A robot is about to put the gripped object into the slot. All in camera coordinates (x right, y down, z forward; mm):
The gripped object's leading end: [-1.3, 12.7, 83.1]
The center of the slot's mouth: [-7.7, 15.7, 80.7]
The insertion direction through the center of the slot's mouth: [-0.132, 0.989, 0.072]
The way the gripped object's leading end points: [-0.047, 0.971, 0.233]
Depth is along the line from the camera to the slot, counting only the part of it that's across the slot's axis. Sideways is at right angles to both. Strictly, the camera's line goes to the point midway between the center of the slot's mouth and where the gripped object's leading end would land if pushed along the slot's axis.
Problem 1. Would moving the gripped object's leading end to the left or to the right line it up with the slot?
Left
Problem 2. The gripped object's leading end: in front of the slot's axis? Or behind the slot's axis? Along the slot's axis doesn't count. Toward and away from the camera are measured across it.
Behind
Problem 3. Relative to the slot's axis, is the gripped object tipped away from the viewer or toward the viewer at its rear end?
Toward
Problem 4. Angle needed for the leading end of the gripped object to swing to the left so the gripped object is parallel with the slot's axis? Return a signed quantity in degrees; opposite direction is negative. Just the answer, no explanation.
5
